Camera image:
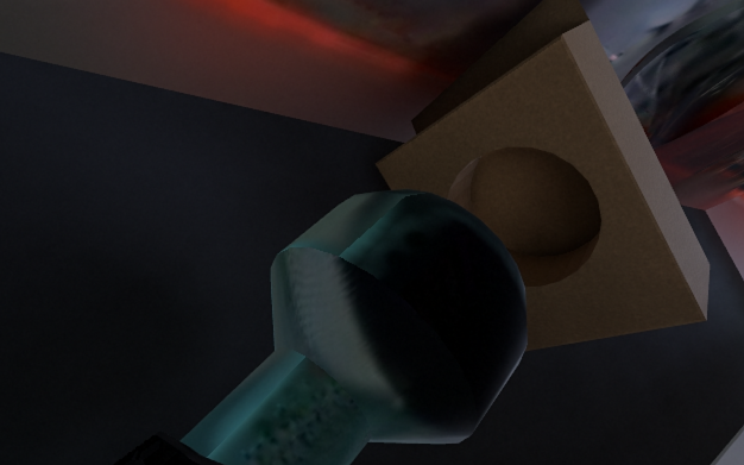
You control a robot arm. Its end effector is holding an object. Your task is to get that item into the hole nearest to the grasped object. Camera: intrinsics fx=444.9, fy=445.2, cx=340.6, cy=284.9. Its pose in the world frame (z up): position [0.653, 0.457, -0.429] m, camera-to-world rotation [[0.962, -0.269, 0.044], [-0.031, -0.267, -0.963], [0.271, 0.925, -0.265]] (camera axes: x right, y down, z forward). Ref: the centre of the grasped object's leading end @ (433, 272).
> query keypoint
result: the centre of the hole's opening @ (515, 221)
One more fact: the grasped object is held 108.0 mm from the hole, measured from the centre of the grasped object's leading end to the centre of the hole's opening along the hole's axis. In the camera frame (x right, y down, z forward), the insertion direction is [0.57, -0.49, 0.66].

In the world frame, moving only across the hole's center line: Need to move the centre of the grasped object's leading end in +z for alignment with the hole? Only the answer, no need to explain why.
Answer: yes

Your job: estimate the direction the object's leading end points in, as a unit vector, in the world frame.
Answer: [0.80, -0.31, -0.51]

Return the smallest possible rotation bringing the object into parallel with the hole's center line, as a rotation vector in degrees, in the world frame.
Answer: [-7, 1, -11]

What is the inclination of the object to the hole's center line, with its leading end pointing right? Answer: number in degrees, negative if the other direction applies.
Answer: +6.1

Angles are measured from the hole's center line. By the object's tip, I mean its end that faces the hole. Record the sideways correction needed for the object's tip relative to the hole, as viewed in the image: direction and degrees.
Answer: Left, 6.1°

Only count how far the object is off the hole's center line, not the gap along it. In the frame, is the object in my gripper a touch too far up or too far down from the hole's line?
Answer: up

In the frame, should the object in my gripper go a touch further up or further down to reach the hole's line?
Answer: down

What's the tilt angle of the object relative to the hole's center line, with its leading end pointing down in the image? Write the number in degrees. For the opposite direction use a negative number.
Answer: -11.8

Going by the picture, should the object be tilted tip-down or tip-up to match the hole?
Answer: tip-down

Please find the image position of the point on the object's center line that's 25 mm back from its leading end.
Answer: (390, 319)

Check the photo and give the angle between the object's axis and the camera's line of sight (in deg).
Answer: 52.8 degrees

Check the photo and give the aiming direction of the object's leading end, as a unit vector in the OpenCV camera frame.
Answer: [0.64, -0.61, 0.47]

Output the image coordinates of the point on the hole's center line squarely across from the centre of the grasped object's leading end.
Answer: (426, 336)

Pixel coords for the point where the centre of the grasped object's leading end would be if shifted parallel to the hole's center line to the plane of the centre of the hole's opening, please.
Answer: (527, 169)

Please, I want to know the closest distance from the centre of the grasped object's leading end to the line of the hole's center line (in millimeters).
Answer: 29.2 mm
